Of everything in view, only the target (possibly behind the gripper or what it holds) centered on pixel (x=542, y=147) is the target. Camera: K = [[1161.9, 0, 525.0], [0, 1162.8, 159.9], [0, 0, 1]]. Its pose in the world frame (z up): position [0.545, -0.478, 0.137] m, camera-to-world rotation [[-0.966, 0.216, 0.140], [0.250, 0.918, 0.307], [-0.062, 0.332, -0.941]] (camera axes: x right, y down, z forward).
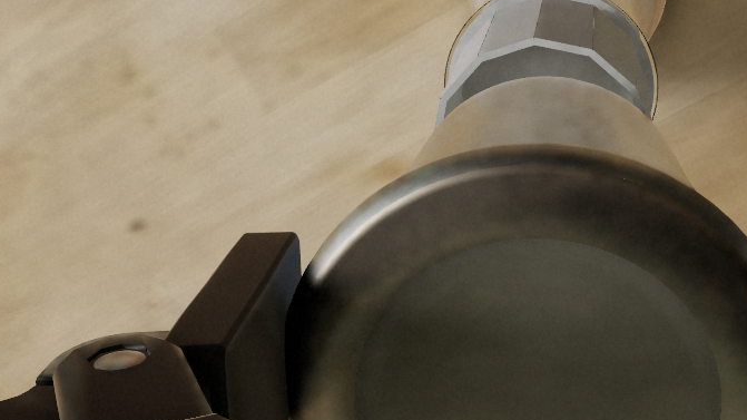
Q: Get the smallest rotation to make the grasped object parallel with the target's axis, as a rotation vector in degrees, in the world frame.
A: [1, 1, 0]

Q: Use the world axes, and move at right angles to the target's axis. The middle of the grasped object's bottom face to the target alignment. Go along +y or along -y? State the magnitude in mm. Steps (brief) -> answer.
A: Move right ≈ -2.4 mm, along [-0.93, 0.36, 0.00]
Move to the far side ≈ -3.7 mm, along [0.36, 0.93, 0.00]
y: -2.4 × 0.36 + -3.7 × 0.93 = -4.3 mm
So: 4.3 mm -y

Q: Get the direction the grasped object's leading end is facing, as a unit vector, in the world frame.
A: [0.02, -0.02, -1.00]

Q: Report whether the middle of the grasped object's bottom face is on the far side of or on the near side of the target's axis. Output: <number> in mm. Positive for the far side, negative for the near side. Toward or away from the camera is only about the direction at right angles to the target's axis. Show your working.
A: Leading end at (547, 208), target at (542, 147)
Gap along the axis ≈ 21.3 mm
Pushed straight on, it lands at (552, 167)
Its miss has a component of 18.3 px to the far side
Scale that way ≈ 4.96 px/mm
Offset = 18.3 / 4.96 = 3.7 mm
So: +3.7

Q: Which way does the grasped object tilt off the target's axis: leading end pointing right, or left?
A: Left

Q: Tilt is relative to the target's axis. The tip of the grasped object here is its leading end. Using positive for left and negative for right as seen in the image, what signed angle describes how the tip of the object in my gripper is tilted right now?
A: 2°

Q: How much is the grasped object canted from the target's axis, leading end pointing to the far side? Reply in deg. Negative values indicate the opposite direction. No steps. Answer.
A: -1

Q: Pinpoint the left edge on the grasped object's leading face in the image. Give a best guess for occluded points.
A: (409, 191)

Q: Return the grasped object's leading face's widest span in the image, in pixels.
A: 276

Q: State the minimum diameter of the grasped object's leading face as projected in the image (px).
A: 254

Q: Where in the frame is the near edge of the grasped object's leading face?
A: (565, 76)

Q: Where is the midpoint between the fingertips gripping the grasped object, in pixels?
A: (539, 287)

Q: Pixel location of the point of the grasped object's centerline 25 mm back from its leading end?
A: (543, 271)

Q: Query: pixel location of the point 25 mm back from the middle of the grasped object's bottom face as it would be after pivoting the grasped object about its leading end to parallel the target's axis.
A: (539, 269)
